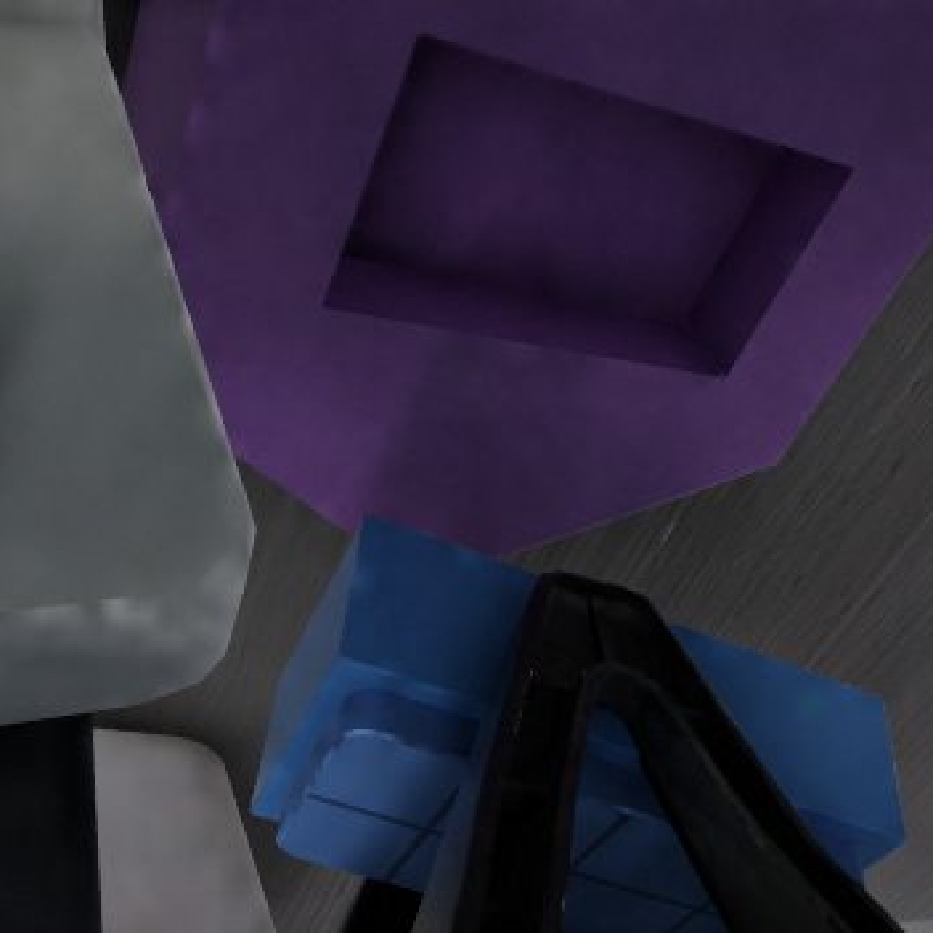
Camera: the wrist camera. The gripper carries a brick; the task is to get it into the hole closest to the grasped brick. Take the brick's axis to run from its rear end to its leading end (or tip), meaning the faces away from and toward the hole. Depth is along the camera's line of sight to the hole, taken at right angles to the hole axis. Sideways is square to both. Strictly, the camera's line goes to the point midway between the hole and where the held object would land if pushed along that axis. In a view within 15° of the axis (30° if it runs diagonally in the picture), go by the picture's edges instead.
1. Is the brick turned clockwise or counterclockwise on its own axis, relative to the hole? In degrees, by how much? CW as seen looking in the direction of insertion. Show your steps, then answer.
Across its leading end, its midline runs from (319, 602) to (802, 764)
Matched to the hole, that would run from (320, 600) to (801, 765)
So it's rolled about 1° counterclockwise
Answer: Counterclockwise, 1°
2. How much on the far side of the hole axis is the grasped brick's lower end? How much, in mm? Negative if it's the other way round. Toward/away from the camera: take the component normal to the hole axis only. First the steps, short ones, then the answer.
Leading end at (574, 687), hole at (598, 235)
Gap along the axis ≈ 47.1 mm
Pushed straight in, it lands at (444, 441)
Its miss has a component of 83.7 px to the far side
Scale that way ≈ 5.61 px/mm
Offset = 83.7 / 5.61 = 14.9 mm
Answer: +14.9
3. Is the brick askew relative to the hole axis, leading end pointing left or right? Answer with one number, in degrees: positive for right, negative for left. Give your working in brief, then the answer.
Leading end at (574, 687)
10 mm back along its center line: (572, 757)
If it were straight, that would be at (608, 753)
The difference has a component of 32.4 px left
At about 8.77 px/mm, that's 32.4 / 8.77 = 3.7 mm
Its rear end leans asin(3.7 / 10) = 22° that way, so its leading end points right
Answer: +22
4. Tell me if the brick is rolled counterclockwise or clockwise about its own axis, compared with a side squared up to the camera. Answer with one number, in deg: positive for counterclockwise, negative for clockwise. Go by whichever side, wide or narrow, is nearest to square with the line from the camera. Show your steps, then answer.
Across its leading end, its midline runs from (319, 602) to (802, 764)
Square to the camera, that would run from (309, 678) to (850, 697)
So it's rolled about 26° clockwise
Answer: -26
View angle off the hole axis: 40°
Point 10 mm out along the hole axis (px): (631, 276)
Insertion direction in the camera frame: [-0.33, -0.72, 0.61]
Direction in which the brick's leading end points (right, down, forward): [0.09, -0.76, 0.64]
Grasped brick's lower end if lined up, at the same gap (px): (781, 467)
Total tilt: 24°
